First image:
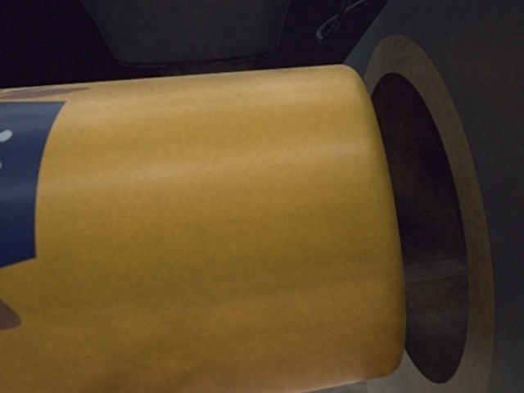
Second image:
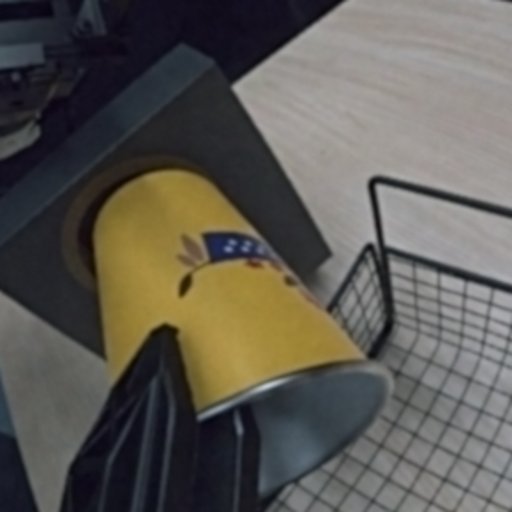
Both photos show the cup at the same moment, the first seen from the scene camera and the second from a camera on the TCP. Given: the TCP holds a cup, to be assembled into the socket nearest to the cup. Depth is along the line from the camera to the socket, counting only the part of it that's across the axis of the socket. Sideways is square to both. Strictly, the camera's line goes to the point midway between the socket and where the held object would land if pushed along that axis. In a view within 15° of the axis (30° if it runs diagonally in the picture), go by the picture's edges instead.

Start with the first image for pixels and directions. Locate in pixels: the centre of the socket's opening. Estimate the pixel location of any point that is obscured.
[399, 224]
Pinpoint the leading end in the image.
[371, 215]
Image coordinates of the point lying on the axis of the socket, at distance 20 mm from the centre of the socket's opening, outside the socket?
[308, 235]
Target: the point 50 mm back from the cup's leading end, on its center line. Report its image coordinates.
[135, 245]
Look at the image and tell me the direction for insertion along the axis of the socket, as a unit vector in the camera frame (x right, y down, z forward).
[0.99, -0.13, -0.03]
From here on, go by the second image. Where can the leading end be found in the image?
[159, 226]
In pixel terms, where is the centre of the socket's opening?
[145, 233]
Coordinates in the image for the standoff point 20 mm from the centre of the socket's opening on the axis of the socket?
[160, 258]
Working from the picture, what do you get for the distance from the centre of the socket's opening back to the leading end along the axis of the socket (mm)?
7.5 mm
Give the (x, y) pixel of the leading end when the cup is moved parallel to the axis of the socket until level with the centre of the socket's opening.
[154, 217]
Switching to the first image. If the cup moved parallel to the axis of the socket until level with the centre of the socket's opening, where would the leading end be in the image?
[409, 210]
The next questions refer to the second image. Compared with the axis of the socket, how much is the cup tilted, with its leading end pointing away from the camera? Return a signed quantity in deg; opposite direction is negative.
-2
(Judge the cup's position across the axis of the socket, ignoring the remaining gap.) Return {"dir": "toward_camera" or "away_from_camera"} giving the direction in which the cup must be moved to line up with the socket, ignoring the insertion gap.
{"dir": "away_from_camera"}
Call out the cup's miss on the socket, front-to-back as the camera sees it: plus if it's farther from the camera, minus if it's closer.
-5.5 mm
